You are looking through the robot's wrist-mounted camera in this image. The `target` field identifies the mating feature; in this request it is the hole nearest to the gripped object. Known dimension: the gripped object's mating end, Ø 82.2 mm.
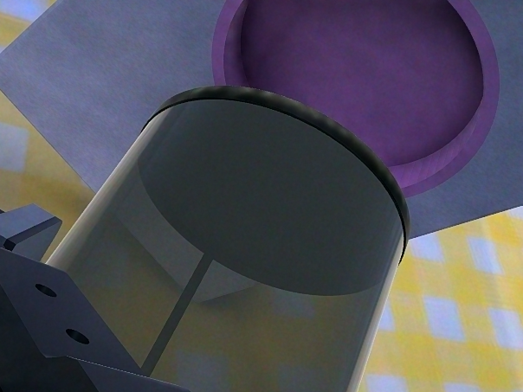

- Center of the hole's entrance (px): (344, 87)
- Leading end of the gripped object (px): (269, 197)
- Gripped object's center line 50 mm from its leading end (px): (194, 343)
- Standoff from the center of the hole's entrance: 44.6 mm
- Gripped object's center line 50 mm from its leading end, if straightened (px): (198, 325)
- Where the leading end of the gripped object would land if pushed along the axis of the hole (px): (314, 117)
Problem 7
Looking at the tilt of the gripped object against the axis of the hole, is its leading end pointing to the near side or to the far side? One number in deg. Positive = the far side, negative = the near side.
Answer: -10
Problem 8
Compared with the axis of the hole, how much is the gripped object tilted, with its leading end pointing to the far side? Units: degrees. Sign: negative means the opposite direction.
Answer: -10
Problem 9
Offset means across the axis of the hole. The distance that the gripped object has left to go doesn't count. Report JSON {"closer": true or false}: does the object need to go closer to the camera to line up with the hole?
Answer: {"closer": true}
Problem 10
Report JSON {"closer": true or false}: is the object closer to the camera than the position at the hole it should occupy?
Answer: {"closer": false}
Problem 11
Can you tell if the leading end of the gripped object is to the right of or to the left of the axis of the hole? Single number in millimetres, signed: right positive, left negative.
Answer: -4.0
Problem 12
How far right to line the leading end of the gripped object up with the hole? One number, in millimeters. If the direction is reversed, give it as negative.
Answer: 4.0
